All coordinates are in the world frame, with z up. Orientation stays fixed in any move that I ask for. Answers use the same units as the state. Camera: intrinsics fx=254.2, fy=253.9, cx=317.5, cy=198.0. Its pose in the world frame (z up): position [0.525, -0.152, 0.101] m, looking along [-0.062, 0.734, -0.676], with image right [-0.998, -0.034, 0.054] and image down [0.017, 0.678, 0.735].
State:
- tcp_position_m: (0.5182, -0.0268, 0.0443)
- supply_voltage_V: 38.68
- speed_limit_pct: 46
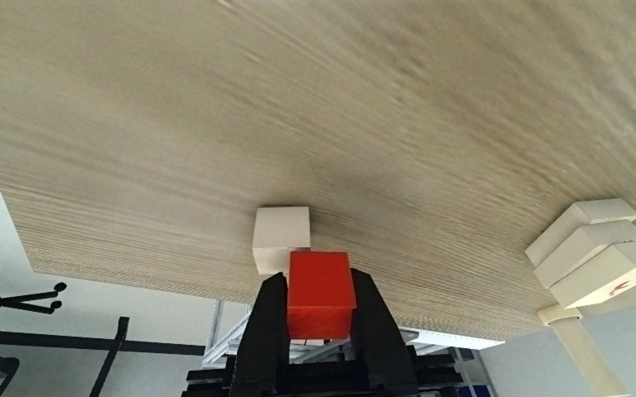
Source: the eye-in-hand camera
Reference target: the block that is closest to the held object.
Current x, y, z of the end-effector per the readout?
(0.5182, -0.0268, 0.0443)
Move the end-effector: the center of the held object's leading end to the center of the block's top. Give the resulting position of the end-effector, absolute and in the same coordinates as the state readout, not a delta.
(0.5365, -0.0258, 0.0390)
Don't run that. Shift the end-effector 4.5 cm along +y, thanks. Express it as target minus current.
(0.0000, 0.0450, 0.0000)
